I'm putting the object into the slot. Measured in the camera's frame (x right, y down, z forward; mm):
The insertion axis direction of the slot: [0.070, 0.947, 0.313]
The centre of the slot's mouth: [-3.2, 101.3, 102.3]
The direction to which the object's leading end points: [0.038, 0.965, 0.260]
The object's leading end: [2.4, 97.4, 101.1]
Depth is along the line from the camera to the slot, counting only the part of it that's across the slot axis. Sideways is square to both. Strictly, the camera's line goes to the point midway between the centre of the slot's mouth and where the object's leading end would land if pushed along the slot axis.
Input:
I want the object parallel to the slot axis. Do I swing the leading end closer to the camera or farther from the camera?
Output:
Farther

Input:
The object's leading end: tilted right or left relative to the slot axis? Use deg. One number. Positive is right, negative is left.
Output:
-2

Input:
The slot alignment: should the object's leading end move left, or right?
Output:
Left
